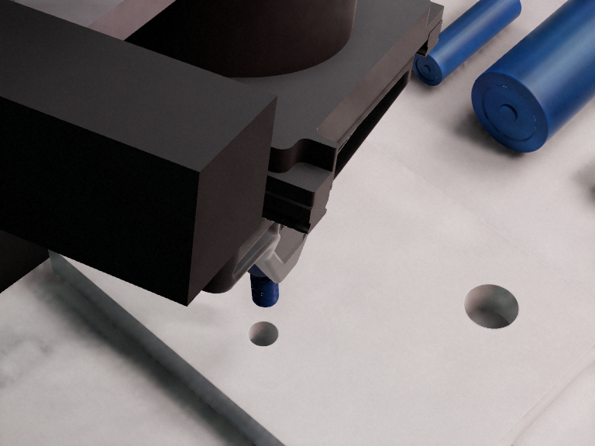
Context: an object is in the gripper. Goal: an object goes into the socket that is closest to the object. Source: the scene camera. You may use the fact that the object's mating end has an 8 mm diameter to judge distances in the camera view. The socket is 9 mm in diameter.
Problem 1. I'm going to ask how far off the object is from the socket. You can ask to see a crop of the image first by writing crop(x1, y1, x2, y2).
crop(200, 260, 320, 380)
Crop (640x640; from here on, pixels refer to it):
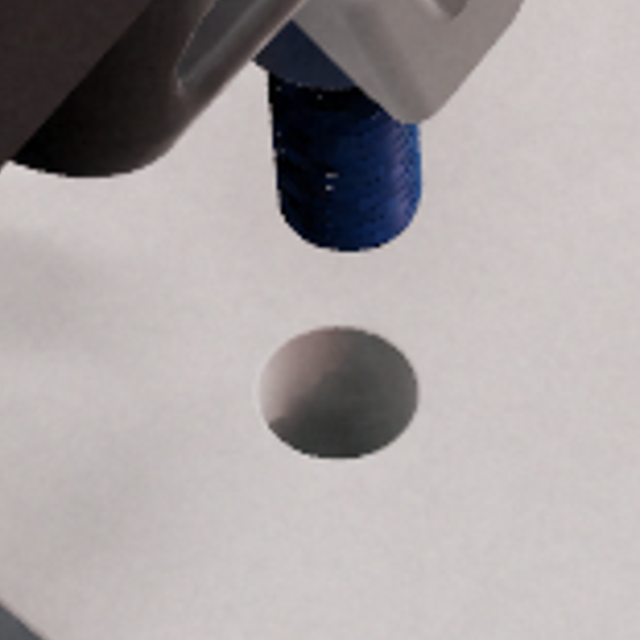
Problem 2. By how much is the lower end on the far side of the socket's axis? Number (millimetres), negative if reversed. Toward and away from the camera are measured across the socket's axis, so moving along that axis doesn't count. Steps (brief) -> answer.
Lower end at [350, 197], socket at [337, 392]
Gap along the axis ≈ 16.5 mm
Pushed straight in, it lands at [349, 367]
Its miss has a component of 24.6 px farther from the camera
Scale that way ≈ 14.41 px/mm
Offset = 24.6 / 14.41 = 1.7 mm
Final answer: 1.7
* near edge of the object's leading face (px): [350, 259]
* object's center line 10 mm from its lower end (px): [342, 98]
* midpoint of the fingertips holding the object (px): [342, 26]
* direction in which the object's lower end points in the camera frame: [0.02, 0.58, 0.81]
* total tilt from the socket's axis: 4 degrees
